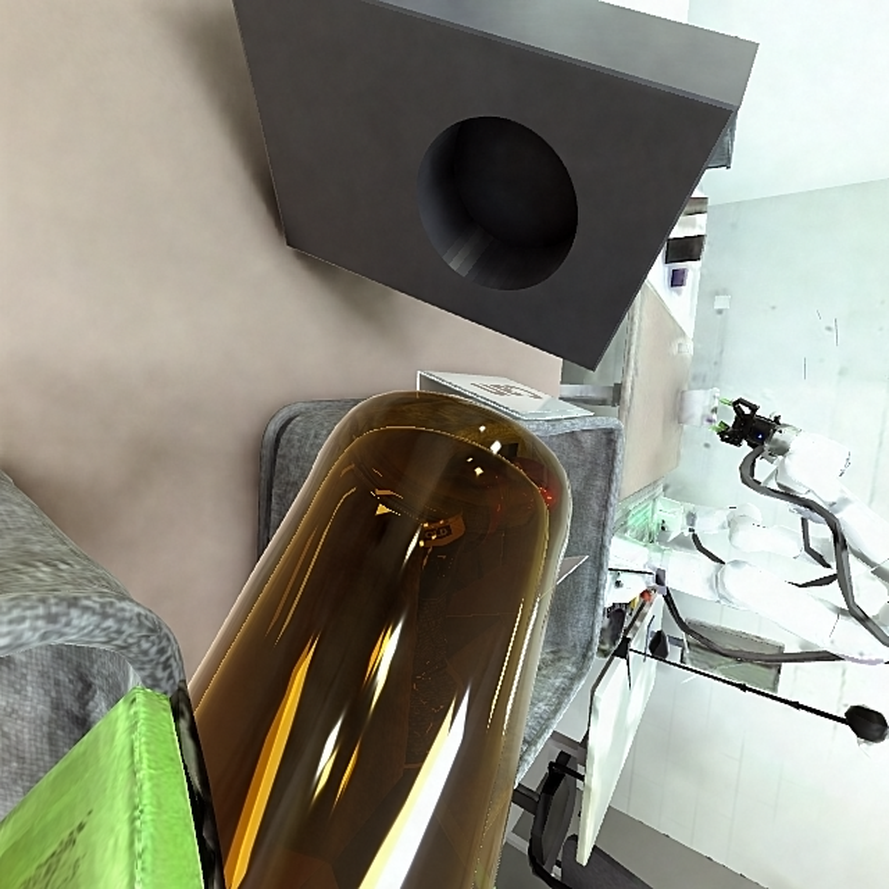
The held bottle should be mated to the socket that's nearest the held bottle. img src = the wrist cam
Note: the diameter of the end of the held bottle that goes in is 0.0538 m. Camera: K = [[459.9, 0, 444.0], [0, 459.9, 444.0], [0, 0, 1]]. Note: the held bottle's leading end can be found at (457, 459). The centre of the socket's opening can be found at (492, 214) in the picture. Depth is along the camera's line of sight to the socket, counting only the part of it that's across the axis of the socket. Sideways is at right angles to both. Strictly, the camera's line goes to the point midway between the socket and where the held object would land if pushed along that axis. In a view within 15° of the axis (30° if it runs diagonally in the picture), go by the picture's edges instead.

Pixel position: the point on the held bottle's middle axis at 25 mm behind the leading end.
(418, 562)

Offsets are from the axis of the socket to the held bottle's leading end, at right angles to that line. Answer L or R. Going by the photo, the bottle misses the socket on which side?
R

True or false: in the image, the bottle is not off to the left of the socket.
True

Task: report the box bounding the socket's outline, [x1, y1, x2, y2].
[416, 116, 577, 290]

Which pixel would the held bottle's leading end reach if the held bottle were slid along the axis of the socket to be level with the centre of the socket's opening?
(570, 258)

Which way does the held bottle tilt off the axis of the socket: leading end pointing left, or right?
Left

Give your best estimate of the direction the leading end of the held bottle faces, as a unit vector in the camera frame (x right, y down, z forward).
[0.33, -0.79, 0.52]

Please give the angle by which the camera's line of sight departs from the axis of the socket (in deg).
34
